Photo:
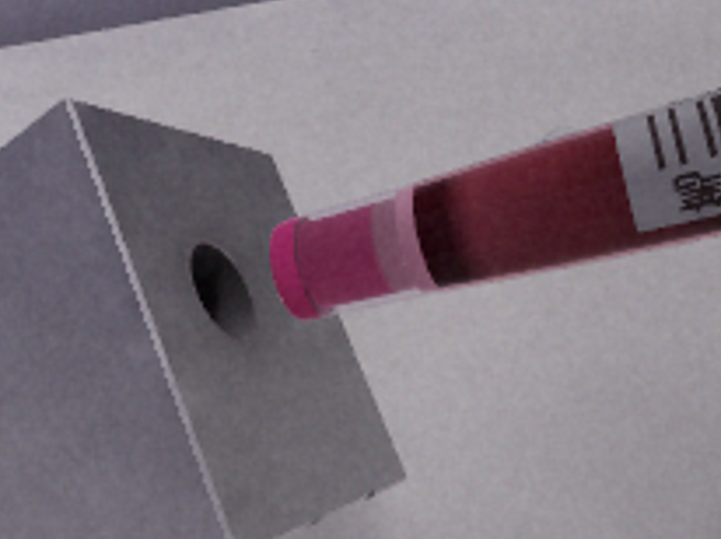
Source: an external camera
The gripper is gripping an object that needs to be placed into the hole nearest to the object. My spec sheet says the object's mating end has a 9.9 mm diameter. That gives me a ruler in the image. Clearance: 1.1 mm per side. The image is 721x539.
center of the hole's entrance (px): (223, 291)
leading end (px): (288, 272)
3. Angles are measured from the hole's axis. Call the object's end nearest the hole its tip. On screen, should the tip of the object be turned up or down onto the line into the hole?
down
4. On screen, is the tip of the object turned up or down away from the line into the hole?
up
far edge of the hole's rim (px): (244, 281)
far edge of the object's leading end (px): (303, 264)
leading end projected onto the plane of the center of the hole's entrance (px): (194, 318)
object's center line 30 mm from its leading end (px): (678, 174)
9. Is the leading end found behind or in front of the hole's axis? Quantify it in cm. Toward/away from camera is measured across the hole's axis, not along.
in front, 0.91 cm
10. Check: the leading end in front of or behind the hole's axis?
in front
